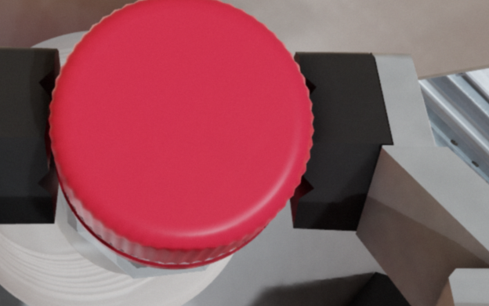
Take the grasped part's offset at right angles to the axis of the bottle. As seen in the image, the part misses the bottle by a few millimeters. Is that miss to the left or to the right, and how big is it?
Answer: To the right, 0.8 mm
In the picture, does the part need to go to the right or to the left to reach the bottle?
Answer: It needs to go to the left.
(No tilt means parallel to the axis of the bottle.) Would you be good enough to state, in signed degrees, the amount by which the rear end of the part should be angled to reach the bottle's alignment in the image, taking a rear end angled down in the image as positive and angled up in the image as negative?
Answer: +11°
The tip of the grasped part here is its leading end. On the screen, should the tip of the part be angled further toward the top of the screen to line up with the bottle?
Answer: Yes
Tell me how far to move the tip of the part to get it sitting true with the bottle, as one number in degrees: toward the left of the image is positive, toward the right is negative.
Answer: 8°
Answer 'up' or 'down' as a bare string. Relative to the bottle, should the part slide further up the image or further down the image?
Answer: down
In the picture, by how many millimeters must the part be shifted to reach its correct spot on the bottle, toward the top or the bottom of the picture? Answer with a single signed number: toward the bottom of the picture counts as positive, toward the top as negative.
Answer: +4.9 mm
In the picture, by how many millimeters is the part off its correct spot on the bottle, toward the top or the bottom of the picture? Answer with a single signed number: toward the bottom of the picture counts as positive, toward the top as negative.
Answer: -4.9 mm
